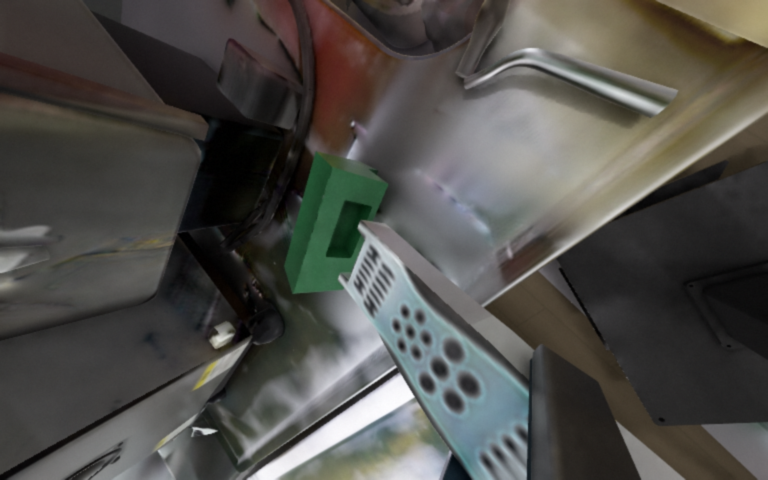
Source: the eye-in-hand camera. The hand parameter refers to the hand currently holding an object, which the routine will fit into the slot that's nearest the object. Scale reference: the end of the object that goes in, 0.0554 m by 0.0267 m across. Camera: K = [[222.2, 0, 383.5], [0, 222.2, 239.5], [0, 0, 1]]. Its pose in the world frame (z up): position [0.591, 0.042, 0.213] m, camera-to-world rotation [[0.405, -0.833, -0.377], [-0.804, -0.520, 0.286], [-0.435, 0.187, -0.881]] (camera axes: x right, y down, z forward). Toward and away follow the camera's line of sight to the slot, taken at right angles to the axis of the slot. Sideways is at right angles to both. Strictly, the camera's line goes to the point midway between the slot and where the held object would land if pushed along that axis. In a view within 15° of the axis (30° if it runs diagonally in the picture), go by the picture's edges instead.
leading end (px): [360, 251]
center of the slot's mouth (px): [348, 232]
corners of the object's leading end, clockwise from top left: [359, 219], [385, 222], [361, 277], [335, 280]
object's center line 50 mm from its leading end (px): [399, 295]
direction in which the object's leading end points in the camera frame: [-0.57, -0.53, 0.63]
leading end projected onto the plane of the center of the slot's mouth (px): [347, 233]
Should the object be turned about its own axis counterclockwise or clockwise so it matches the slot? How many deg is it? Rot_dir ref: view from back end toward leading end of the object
counterclockwise, 0.4°
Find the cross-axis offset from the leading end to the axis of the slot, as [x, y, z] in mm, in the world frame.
[1.8, 0.0, 0.0]
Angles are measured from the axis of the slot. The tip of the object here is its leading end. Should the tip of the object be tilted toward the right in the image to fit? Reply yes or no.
yes
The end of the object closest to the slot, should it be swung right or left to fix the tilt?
It should be swung right.
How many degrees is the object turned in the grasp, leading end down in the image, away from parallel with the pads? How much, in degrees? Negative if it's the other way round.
-1.8
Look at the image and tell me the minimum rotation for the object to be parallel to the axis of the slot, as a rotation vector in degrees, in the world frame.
[-5, -1, -1]
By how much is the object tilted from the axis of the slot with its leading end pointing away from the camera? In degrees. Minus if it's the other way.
-3.0
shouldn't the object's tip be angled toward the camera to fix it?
no
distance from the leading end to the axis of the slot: 2 mm
